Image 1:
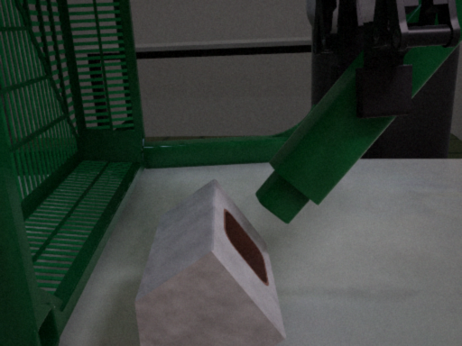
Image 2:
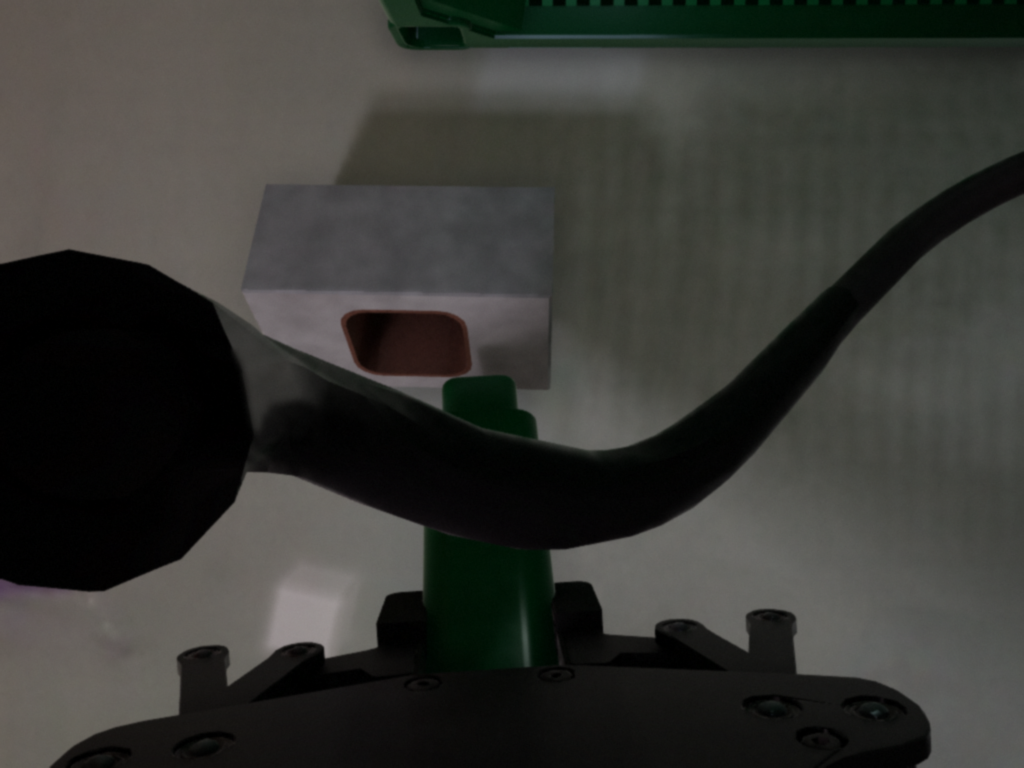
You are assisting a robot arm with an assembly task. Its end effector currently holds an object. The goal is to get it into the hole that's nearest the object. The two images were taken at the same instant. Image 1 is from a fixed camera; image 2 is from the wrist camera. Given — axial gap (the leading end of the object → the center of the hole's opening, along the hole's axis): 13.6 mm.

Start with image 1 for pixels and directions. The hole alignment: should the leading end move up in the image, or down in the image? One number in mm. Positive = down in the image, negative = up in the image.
6.4

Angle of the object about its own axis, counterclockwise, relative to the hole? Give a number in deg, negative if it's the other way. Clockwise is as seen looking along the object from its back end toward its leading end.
-1

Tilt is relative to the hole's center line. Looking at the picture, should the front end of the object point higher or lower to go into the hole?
higher

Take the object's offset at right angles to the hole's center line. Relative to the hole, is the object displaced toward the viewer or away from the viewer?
Away from the viewer
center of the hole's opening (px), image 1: (245, 245)
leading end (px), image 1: (270, 209)
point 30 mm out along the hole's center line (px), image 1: (311, 202)
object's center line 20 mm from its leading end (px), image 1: (302, 172)
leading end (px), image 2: (480, 399)
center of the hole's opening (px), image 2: (408, 345)
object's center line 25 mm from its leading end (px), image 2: (484, 489)
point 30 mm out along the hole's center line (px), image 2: (394, 463)
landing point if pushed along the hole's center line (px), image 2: (483, 347)
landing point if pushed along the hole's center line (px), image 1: (244, 227)
